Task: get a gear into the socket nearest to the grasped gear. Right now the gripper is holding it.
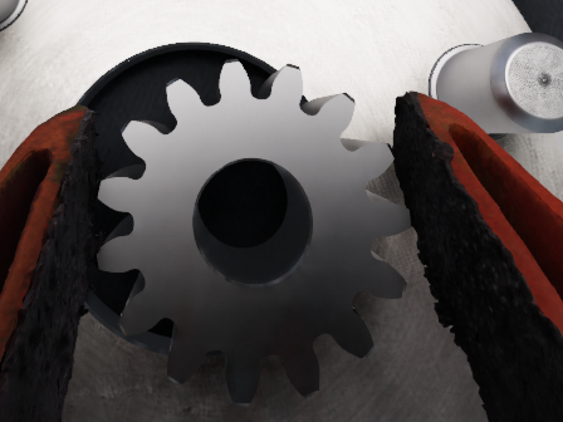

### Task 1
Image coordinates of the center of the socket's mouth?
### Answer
(192, 189)

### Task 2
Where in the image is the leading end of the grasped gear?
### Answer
(242, 198)

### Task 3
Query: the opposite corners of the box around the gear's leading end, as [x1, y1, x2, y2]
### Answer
[118, 71, 367, 338]

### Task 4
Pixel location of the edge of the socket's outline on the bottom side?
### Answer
(191, 355)

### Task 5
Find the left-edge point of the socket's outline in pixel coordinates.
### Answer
(47, 189)

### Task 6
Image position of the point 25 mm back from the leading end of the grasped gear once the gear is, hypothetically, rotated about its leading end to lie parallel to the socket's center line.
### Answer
(248, 217)

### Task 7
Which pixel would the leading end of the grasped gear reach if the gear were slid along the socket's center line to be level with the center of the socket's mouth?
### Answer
(241, 197)

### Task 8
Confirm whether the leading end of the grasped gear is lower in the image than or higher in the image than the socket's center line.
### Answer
lower

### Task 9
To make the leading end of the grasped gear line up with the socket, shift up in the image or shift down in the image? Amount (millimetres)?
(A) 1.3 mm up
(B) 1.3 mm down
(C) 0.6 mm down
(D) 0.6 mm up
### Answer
A

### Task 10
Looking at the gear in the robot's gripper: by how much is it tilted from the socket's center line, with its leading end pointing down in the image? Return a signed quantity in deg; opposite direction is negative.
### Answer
-1

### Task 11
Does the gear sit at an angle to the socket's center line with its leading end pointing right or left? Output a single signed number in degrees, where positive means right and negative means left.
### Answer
-1
